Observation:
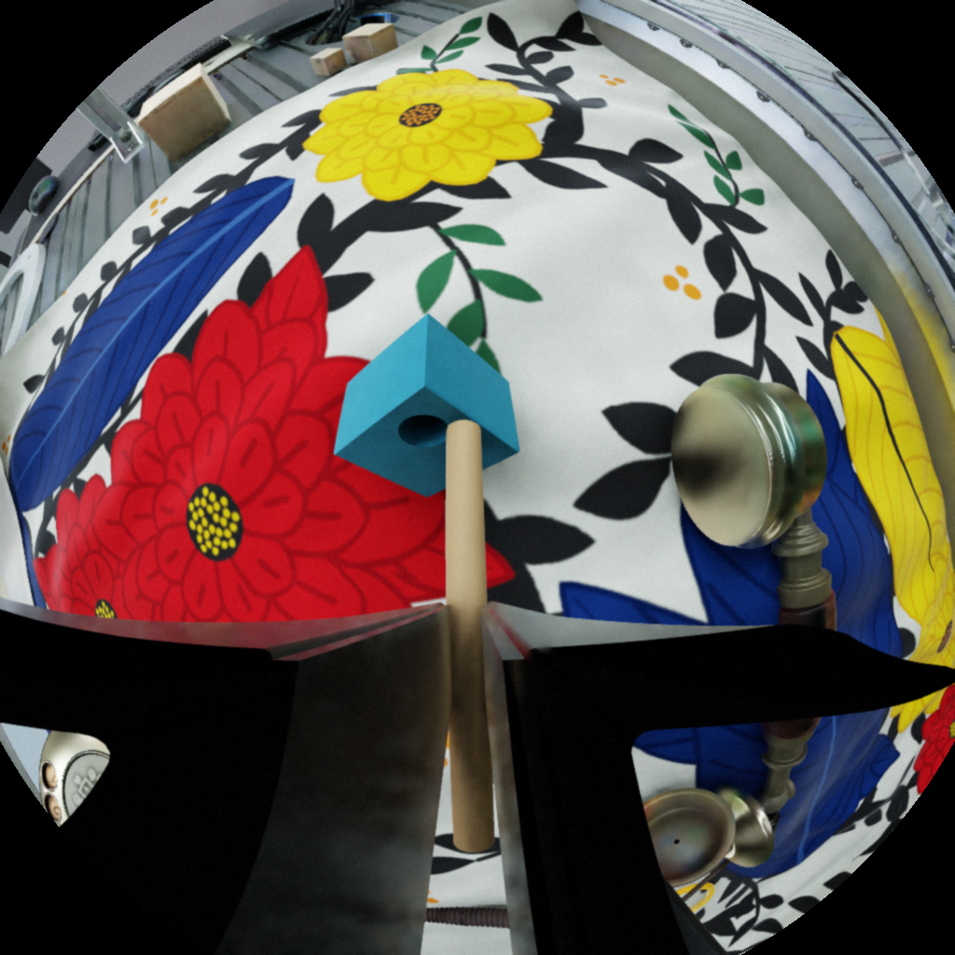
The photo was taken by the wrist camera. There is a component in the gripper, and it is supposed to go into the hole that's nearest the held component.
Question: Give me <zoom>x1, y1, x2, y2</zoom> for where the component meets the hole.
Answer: <zoom>350, 330, 580, 560</zoom>
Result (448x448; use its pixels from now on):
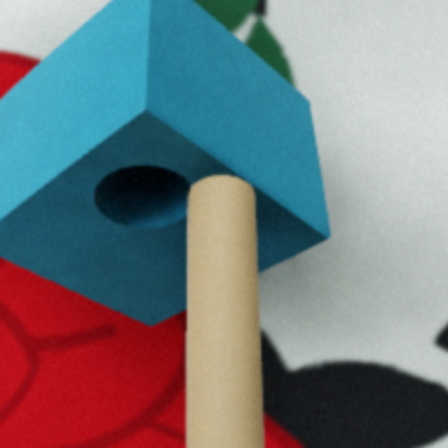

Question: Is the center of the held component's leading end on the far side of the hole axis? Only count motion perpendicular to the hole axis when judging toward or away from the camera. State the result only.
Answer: No

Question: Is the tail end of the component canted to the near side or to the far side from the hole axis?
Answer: Far side

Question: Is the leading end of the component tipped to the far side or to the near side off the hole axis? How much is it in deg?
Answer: Near side, 6.2 degrees

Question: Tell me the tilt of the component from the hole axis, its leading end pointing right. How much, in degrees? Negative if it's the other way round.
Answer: 1.6

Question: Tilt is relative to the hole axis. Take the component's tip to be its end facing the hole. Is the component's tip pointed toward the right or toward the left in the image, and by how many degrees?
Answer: Toward the right, 1.6°

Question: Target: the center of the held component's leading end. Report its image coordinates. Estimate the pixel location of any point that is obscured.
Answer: (221, 191)

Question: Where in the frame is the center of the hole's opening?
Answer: (144, 198)

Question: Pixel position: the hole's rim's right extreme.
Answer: (195, 197)

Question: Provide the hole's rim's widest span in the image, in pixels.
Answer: 102 px

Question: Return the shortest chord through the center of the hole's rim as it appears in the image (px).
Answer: 63 px

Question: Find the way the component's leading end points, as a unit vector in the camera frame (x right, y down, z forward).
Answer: [-0.03, -0.91, 0.42]

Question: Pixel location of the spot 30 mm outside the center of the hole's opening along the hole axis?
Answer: (142, 436)

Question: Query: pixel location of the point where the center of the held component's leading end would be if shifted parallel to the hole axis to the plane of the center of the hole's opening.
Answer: (220, 178)

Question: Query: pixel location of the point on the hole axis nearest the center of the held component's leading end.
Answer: (144, 210)

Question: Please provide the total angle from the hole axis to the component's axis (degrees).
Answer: 6.4 degrees
